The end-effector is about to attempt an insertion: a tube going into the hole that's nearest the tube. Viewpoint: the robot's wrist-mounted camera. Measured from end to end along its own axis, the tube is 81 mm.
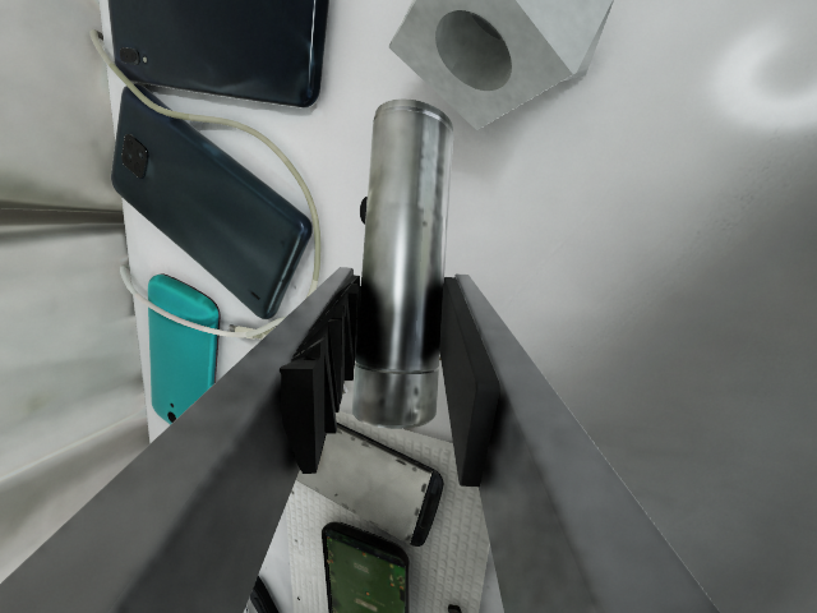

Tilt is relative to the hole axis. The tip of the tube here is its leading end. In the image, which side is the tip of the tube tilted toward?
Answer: Left
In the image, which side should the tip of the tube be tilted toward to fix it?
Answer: Right
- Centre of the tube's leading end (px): (414, 124)
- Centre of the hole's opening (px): (473, 55)
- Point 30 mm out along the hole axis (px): (425, 148)
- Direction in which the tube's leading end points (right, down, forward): [0.09, -1.00, 0.01]
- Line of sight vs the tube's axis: 58°
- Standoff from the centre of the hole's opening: 25.8 mm
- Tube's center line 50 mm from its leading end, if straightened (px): (333, 282)
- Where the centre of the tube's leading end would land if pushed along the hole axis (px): (455, 43)
